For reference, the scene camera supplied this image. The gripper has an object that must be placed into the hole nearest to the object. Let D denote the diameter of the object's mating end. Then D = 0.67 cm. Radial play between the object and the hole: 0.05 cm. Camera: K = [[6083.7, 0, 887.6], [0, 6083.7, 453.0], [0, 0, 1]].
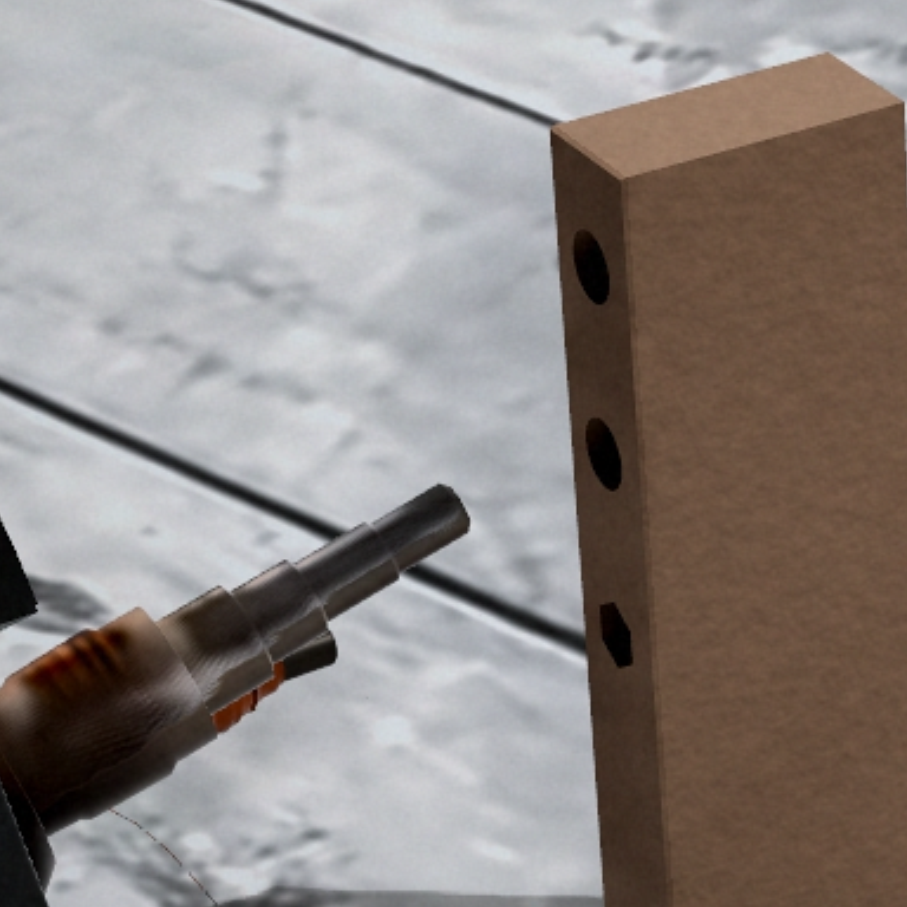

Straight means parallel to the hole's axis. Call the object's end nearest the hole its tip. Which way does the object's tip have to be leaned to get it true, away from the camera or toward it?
Away
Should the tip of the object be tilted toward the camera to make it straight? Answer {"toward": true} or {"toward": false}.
{"toward": false}
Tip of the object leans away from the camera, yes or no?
No
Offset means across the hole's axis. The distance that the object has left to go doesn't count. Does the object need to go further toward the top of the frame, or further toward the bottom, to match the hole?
Further toward the top
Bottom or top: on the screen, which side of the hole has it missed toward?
bottom
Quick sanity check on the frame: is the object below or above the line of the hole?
Below
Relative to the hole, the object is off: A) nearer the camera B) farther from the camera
B
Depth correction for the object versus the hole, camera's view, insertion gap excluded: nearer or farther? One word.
nearer
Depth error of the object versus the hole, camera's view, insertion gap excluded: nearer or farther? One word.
farther
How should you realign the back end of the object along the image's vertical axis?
Tilt it up
